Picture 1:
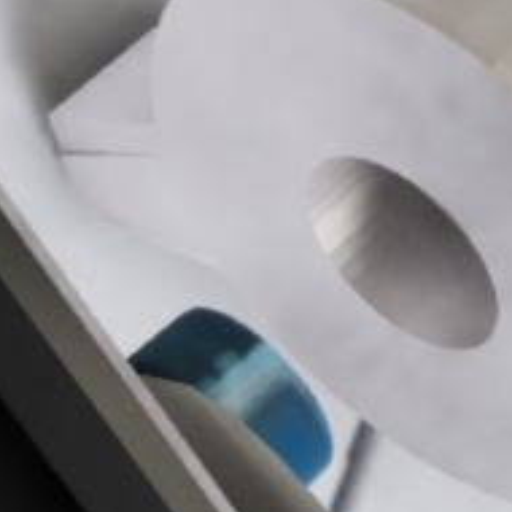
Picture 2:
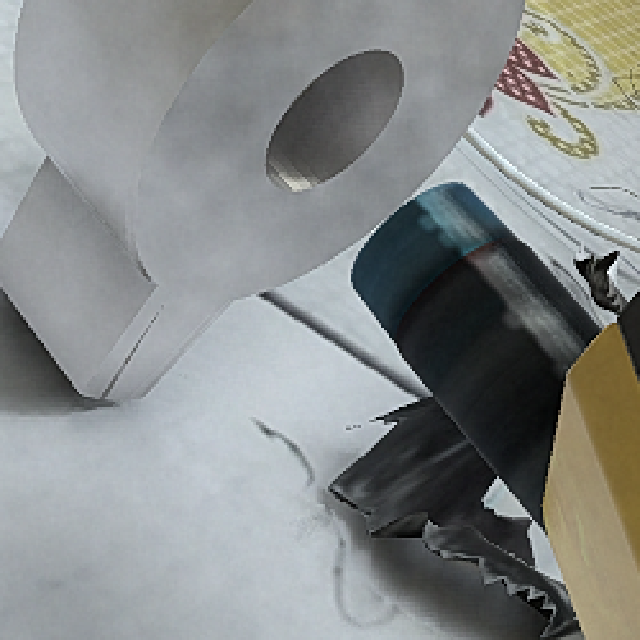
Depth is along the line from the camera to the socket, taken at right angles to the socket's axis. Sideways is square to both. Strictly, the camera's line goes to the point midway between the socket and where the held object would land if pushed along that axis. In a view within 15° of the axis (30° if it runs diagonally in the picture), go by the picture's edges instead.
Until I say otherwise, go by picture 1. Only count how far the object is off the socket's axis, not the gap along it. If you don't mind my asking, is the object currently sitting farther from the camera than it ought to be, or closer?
farther

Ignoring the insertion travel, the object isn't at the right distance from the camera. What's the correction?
Bring it closer to the camera.

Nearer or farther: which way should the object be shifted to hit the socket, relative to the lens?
Nearer

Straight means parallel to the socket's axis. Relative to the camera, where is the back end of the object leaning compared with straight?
Away from the camera

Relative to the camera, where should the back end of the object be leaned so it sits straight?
Toward the camera

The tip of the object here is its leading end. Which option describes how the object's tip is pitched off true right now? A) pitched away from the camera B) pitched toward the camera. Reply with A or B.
B
